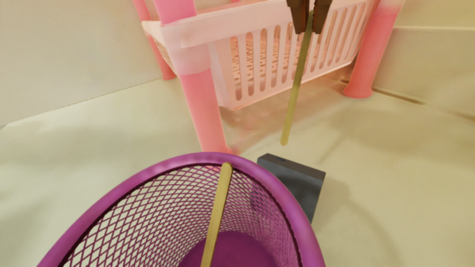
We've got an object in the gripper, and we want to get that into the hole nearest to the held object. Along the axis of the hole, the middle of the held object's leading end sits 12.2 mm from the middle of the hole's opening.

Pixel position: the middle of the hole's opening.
(280, 159)
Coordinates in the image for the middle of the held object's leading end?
(283, 145)
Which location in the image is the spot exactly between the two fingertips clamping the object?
(309, 25)
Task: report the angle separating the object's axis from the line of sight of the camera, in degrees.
84
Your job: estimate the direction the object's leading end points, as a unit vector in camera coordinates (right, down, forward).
[-0.19, 0.98, 0.09]
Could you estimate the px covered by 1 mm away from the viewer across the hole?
0.4
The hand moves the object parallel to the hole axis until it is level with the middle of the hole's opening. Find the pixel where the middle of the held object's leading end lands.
(280, 159)
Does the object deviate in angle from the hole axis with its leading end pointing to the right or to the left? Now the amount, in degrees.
0°
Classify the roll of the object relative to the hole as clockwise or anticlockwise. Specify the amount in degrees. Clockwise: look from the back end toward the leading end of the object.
Can't tell exactly from this view: somewhere between 20° clockwise and 45° anticlockwise. A closer look or another angle would help.
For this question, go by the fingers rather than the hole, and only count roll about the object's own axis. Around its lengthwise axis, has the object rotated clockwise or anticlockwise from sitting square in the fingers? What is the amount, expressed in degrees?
Hard to tell from this view: probably between 44° clockwise and 21° anticlockwise. I'd look again from closer, or from another side.
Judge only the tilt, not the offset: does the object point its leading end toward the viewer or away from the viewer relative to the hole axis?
Toward
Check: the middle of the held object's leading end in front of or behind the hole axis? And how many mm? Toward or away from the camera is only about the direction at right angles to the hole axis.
Hard to tell from this view: somewhere between 8.0 mm in front and 3.0 mm behind. I'd look again from closer, or from another side.
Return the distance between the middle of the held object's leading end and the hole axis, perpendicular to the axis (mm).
0.6
